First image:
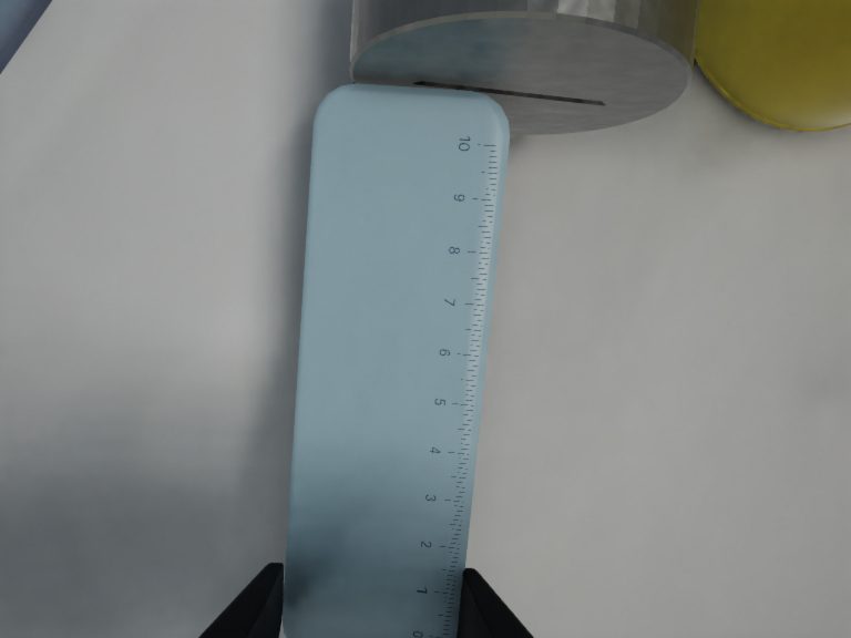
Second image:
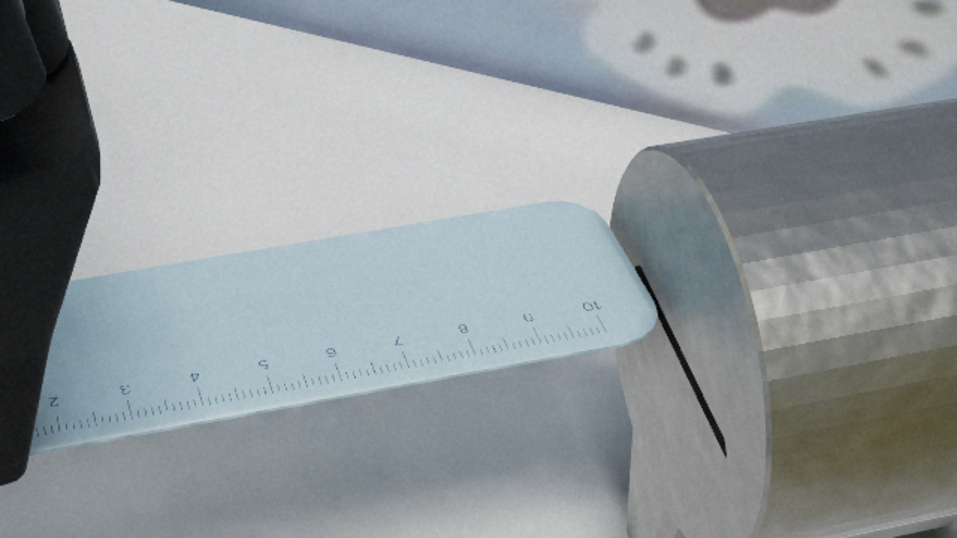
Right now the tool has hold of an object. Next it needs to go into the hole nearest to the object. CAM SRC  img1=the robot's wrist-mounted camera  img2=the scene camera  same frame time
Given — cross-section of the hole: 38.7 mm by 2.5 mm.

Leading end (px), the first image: (413, 86)
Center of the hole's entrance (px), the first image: (512, 93)
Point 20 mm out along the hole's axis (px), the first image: (502, 197)
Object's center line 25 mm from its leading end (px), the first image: (402, 220)
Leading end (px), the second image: (630, 259)
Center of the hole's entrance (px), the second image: (679, 354)
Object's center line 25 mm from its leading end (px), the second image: (475, 286)
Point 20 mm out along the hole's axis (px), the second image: (553, 377)
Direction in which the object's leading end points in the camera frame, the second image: [0.96, -0.17, 0.23]
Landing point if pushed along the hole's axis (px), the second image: (637, 258)
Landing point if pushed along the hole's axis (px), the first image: (414, 80)

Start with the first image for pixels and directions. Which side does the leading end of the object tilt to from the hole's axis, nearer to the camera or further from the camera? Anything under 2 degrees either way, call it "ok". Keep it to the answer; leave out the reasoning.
ok

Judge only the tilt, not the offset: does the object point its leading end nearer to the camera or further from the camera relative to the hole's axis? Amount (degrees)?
Nearer, 1 degree

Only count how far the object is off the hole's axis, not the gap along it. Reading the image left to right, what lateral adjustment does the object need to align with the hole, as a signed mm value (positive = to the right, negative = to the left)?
+18.9 mm

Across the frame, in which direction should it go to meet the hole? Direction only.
right

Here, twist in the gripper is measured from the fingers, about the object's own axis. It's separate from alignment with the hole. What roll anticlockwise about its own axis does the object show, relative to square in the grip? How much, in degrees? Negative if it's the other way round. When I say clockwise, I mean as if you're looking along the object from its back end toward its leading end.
+10

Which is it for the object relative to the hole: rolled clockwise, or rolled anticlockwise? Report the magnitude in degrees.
Anticlockwise, 10 degrees

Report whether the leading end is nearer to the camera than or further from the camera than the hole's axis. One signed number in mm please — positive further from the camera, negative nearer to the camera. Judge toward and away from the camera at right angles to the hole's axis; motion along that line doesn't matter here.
-3.9

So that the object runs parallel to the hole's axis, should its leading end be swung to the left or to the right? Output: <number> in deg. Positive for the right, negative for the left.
-1

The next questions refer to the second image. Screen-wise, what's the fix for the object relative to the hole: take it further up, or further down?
Take it further down on the screen.

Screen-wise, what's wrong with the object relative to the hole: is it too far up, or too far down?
It's too far up on the screen.
